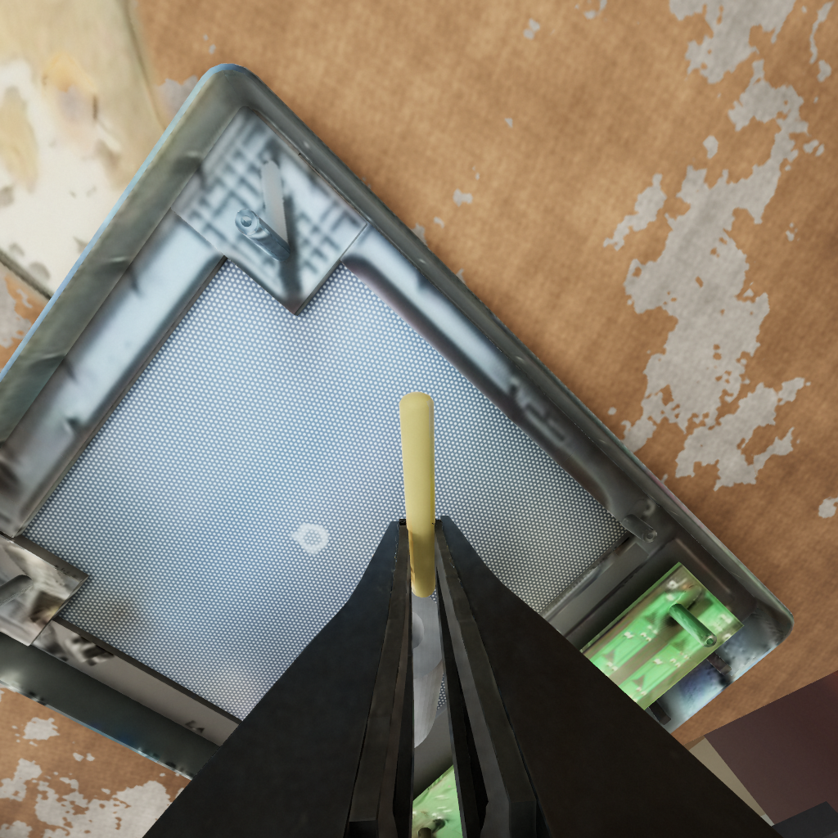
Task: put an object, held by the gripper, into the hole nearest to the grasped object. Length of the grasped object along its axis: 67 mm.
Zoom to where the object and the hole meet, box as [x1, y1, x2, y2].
[350, 490, 560, 700]
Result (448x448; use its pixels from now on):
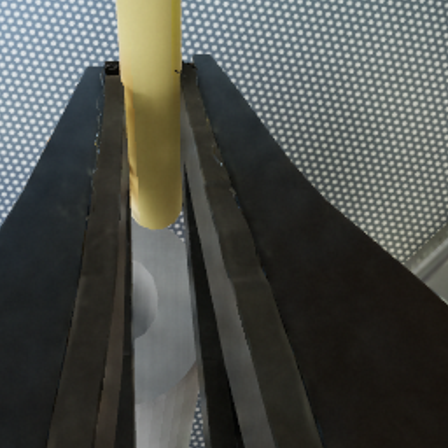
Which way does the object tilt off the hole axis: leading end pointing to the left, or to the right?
Right
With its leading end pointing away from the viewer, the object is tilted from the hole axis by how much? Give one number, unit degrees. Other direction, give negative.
1
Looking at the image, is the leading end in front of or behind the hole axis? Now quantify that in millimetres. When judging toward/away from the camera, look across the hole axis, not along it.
Behind, 3.5 mm
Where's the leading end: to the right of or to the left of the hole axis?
Right
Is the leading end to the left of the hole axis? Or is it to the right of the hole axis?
Right
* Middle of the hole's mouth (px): (117, 297)
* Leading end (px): (155, 212)
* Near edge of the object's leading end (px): (154, 236)
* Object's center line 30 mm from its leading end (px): (150, 62)
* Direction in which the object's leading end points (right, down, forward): [0.03, 0.90, 0.44]
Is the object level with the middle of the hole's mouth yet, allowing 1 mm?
No
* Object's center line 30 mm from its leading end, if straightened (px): (172, 59)
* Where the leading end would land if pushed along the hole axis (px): (149, 278)
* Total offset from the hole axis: 5.9 mm
